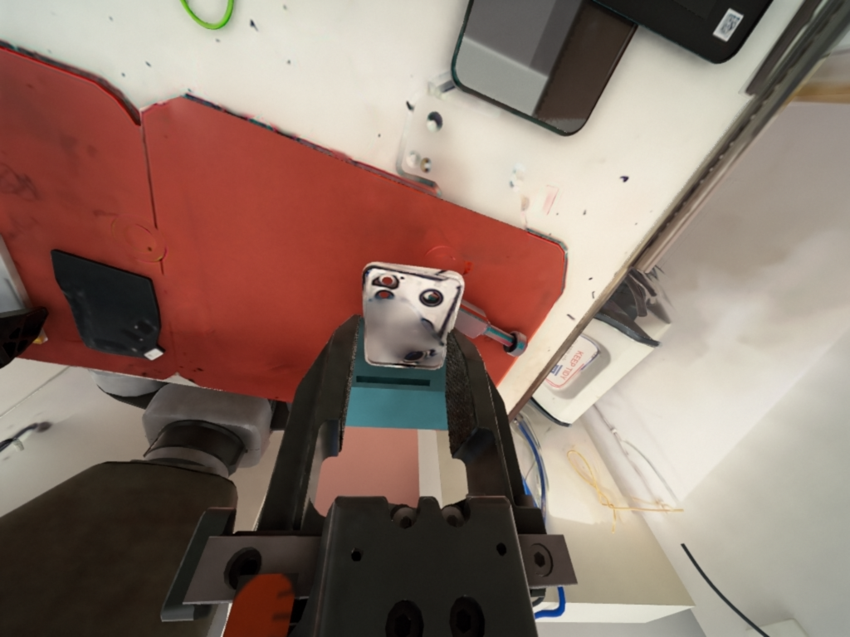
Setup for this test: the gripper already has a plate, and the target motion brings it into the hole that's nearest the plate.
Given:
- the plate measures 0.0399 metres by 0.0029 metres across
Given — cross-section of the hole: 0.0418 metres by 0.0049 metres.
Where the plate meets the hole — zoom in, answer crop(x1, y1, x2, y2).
crop(270, 220, 500, 450)
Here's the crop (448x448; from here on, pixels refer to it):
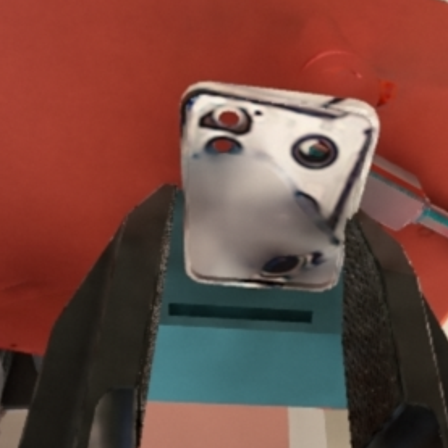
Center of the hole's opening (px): [241, 313]
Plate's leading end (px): [261, 283]
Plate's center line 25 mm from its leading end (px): [269, 223]
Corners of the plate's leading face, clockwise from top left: [194, 274], [327, 284], [327, 293], [193, 283]
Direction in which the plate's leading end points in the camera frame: [-0.13, 0.69, 0.71]
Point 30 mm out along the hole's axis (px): [249, 230]
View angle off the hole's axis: 43 deg
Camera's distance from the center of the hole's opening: 16.4 cm
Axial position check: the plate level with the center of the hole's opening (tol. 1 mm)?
No
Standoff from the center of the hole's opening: 13.8 mm
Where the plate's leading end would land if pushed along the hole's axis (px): [257, 319]
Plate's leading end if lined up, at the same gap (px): [245, 277]
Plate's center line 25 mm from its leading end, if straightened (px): [270, 209]
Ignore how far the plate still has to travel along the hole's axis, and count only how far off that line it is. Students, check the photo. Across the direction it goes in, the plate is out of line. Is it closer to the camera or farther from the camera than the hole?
Closer
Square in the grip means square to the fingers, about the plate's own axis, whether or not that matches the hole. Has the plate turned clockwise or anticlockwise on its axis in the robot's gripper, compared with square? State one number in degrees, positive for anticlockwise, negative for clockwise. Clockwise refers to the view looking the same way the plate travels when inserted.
-3
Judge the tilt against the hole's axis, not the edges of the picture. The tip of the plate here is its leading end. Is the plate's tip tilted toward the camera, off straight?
No.
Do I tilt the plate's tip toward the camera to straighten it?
Yes.
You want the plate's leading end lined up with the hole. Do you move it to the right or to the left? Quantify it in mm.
4.5 mm left
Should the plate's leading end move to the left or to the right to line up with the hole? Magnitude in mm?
4.5 mm left
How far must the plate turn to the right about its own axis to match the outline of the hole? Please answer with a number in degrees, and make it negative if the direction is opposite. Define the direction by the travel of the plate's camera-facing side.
+1
